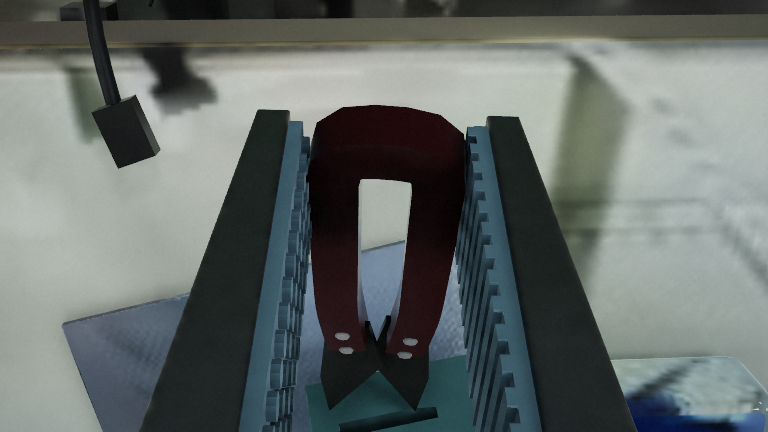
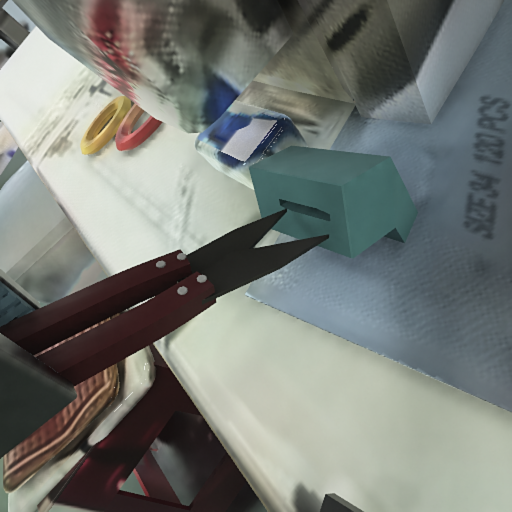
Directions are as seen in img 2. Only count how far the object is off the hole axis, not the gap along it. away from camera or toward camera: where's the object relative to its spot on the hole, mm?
toward camera, 1.2 mm
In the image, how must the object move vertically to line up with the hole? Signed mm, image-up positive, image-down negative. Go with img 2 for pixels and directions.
+4.5 mm
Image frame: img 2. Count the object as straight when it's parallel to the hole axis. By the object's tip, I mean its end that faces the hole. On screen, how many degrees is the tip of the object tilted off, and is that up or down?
5°, down
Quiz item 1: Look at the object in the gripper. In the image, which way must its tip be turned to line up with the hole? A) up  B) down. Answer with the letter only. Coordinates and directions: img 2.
A
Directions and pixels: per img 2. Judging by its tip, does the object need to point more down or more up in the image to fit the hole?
up
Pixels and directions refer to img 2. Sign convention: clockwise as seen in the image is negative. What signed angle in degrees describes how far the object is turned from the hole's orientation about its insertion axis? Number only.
-10
